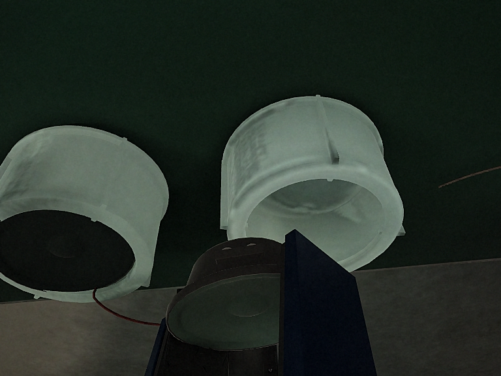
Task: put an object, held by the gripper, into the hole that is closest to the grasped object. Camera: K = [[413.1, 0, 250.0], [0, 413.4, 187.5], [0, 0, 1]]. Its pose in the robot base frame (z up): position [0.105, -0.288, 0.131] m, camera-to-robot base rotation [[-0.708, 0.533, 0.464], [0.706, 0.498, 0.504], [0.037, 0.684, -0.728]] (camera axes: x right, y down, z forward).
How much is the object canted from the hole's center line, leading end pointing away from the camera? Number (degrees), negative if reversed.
-5
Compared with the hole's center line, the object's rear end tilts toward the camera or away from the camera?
away
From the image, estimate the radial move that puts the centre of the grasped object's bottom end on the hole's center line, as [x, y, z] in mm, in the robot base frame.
[-19.6, 16.6, 0.0]
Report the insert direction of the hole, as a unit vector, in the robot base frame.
[0.00, 0.00, -1.00]
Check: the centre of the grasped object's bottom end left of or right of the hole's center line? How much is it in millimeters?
26 mm left
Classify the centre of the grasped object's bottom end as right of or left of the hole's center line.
left
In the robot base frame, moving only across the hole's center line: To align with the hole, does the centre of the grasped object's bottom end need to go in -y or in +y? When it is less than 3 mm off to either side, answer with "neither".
+y
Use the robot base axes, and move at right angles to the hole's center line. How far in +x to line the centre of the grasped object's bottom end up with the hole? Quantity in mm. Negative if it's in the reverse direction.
-20
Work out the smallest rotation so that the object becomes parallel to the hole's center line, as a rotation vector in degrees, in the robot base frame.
[7, 0, 0]
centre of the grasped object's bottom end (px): [244, 263]
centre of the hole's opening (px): [314, 231]
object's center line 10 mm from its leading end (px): [247, 289]
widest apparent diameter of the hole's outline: 142 px
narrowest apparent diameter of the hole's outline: 91 px
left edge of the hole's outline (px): [245, 239]
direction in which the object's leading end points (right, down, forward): [-0.12, -0.73, 0.67]
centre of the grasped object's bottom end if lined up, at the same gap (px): [319, 256]
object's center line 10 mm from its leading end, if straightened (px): [244, 288]
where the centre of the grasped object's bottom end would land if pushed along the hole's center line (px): [243, 237]
